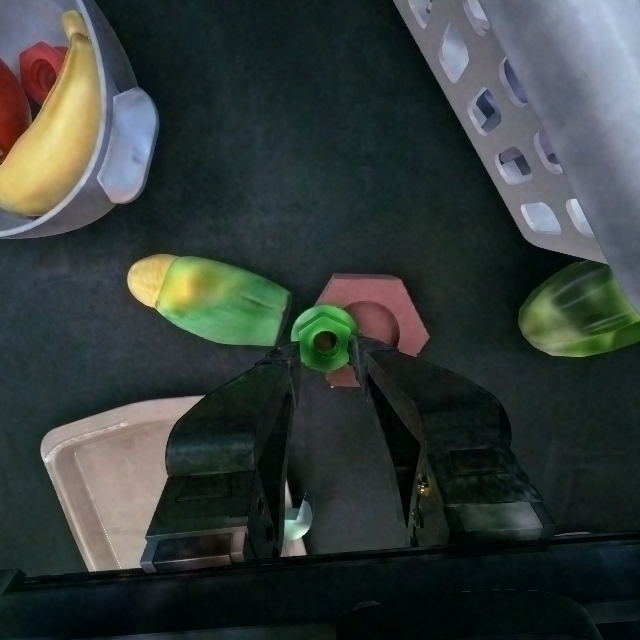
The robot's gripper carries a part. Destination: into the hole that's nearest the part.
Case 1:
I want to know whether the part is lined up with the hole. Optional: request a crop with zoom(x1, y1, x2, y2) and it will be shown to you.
zoom(220, 220, 440, 440)
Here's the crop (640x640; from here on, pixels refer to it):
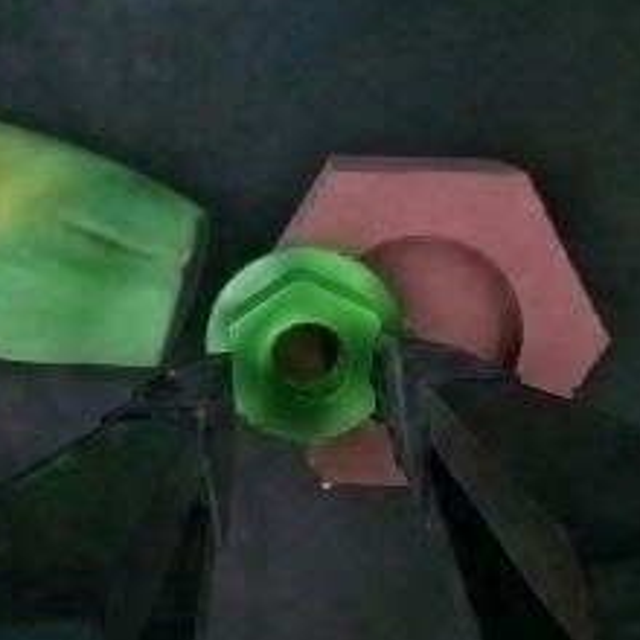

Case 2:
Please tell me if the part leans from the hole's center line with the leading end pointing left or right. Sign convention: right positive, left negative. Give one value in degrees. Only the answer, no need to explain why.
-3
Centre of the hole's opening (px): [420, 335]
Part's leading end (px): [305, 343]
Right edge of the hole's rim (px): [523, 323]
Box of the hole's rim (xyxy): [318, 234, 523, 431]
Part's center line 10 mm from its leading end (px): [306, 358]
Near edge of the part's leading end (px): [292, 246]
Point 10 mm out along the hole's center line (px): [426, 351]
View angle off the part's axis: 13°
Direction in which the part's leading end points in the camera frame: [-0.01, -0.17, 0.98]
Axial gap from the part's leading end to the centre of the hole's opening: 0.001 m
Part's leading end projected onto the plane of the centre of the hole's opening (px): [305, 342]
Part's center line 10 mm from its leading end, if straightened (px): [303, 360]
